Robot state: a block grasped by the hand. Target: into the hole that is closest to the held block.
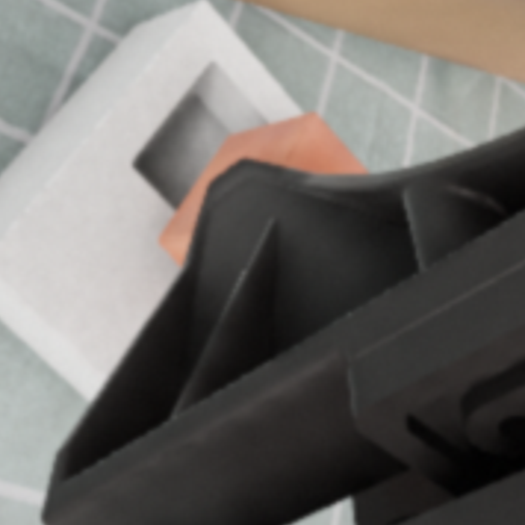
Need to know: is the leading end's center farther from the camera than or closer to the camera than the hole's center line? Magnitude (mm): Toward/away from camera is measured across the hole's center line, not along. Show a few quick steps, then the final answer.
Leading end at (239, 232), hole at (219, 158)
Gap along the axis ≈ 2.0 mm
Pushed straight in, it lands at (234, 232)
Its miss has a component of 14.0 px farther from the camera
Scale that way ≈ 3.17 px/mm
Offset = 14.0 / 3.17 = 4.4 mm
Answer: farther, 4.4 mm

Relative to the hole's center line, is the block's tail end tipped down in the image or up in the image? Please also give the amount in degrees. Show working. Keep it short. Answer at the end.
Leading end at (239, 232)
10 mm back along its center line: (263, 230)
If it were straight, that would be at (263, 234)
The difference has a component of 3.3 px up in the image
At about 4.35 px/mm, that's 3.3 / 4.35 = 0.8 mm
Its tail end leans asin(0.8 / 10) = 5° that way, so its leading end points down in the image
Answer: up, 5°

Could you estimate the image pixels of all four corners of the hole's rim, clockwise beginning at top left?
(212, 58), (296, 154), (227, 266), (129, 163)

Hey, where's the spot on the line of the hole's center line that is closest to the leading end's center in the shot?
(224, 158)
